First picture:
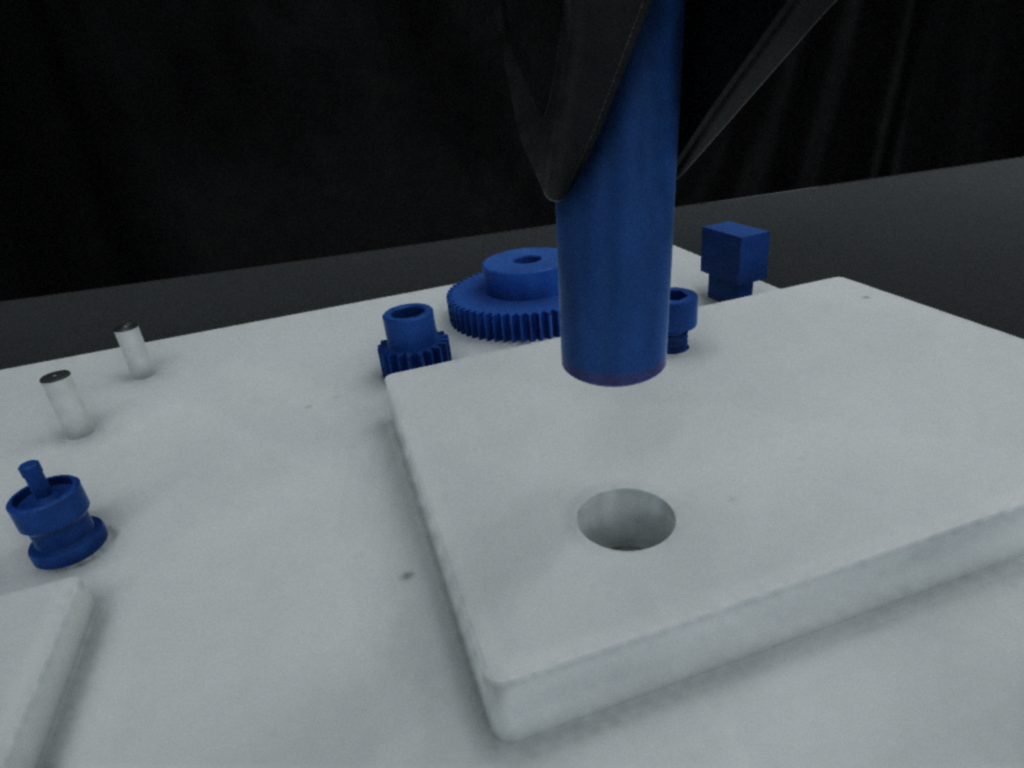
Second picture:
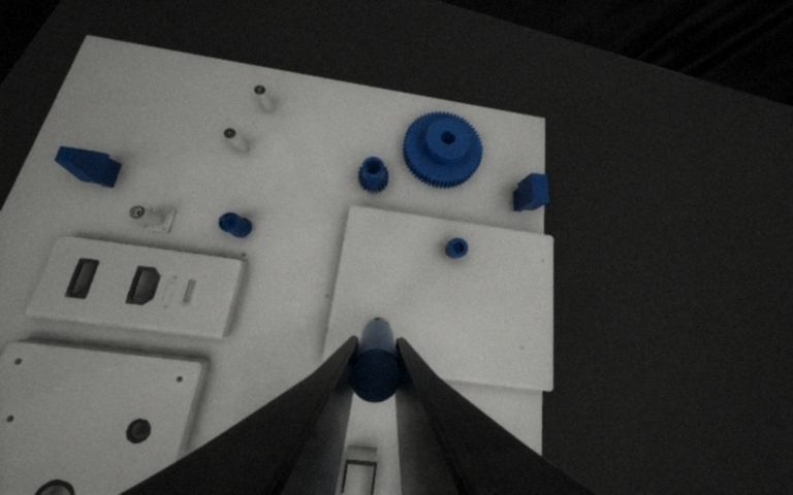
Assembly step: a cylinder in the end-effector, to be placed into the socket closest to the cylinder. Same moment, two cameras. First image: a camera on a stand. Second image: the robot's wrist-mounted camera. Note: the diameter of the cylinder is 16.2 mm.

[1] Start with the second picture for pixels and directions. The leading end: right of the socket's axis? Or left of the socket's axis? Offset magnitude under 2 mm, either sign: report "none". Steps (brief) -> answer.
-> Leading end at x=377, y=335, socket at x=377, y=331
Gap along the axis ≈ 29.0 mm
Pushed straight in, it lands at x=377, y=327
Its miss has a component of 0.2 px left
Scale that way ≈ 1.56 px/mm
Offset = 0.2 / 1.56 = 0.1 mm
=> none
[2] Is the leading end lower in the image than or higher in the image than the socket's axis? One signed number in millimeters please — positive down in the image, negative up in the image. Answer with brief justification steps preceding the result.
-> Leading end at x=377, y=335, socket at x=377, y=331
Gap along the axis ≈ 29.0 mm
Pushed straight in, it lands at x=377, y=327
Its miss has a component of 3.4 px up in the image
Scale that way ≈ 1.63 px/mm
Offset = 3.4 / 1.63 = 2.1 mm
=> -2.1
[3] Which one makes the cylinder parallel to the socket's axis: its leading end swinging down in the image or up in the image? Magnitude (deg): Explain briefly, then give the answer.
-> Leading end at x=377, y=335
30 mm back along its center line: x=376, y=354
If it were straight, that would be at x=377, y=349
The difference has a component of 5.7 px down in the image
At about 2.68 px/mm, that's 5.7 / 2.68 = 2.1 mm
Its tail end leans asin(2.1 / 30) = 4° that way, so its leading end points up in the image
=> 4° down
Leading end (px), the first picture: x=613, y=362
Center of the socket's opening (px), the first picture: x=625, y=517
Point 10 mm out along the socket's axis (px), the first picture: x=624, y=469
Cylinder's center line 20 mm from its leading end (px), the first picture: x=613, y=237
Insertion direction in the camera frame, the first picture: [0.10, 0.89, 0.44]
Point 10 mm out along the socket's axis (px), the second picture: x=377, y=333
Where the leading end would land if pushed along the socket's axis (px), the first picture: x=618, y=510
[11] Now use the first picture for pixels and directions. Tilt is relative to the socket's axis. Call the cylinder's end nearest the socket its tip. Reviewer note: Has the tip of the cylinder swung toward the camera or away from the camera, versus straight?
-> The tip has swung 4° away from the camera.
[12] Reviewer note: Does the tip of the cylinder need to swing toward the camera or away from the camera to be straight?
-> The tip needs to swing 4° toward the camera.
